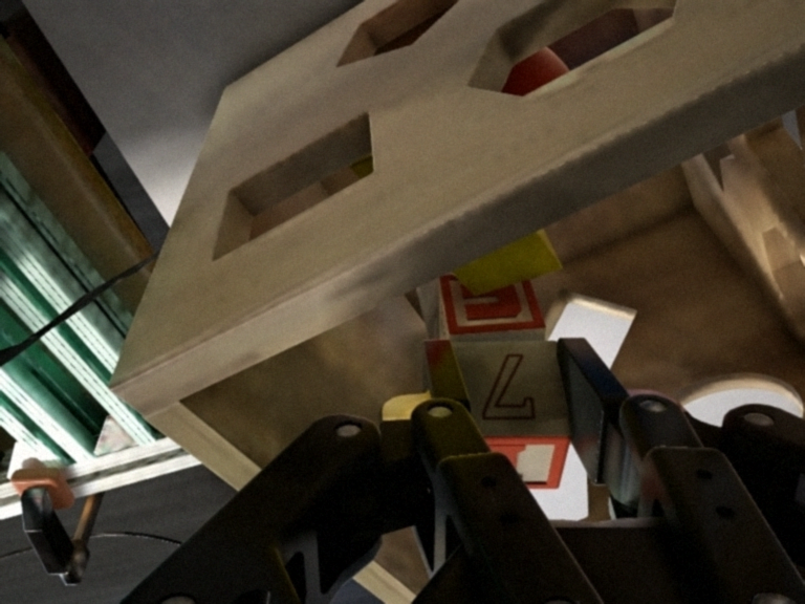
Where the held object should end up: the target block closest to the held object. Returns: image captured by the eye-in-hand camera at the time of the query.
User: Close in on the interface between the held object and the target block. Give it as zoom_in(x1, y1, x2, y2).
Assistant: zoom_in(330, 180, 600, 450)
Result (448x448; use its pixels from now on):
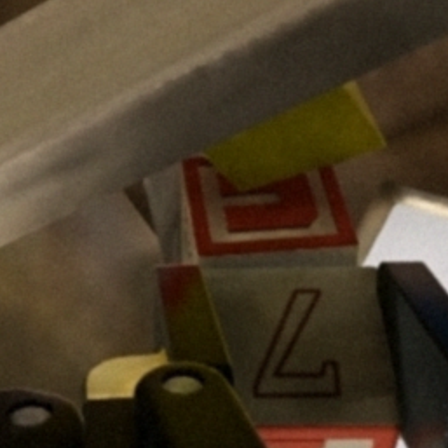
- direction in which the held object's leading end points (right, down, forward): [0.04, -0.76, 0.65]
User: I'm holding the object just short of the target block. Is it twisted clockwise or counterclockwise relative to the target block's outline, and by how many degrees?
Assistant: Counterclockwise, 2 degrees.
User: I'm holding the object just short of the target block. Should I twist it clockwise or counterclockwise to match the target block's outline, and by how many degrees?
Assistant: Clockwise, 2 degrees.
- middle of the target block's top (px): (275, 308)
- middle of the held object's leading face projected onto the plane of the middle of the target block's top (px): (272, 271)
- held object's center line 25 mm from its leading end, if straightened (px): (311, 429)
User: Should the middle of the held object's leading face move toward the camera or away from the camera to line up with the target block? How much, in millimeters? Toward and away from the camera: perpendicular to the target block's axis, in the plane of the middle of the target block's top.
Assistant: away, 10 mm
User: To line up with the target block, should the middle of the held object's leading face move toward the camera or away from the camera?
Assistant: away
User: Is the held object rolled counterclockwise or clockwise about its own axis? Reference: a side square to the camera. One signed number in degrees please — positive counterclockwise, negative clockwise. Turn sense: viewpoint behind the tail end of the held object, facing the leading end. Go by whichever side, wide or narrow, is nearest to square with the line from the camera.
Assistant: -5
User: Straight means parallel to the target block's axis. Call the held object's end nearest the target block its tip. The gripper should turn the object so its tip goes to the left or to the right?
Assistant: So the tip goes to the left.
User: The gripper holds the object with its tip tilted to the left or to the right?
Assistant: The tip is tilted to the right.
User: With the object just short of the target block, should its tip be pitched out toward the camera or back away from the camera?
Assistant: Back away from the camera
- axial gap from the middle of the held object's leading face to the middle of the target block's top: 11 mm
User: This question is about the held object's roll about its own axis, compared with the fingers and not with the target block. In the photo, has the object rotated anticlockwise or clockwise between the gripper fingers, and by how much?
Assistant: It has rotated 5° anticlockwise between the fingers.
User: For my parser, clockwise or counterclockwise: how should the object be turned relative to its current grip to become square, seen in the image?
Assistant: clockwise
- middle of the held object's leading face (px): (283, 315)
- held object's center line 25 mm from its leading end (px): (292, 444)
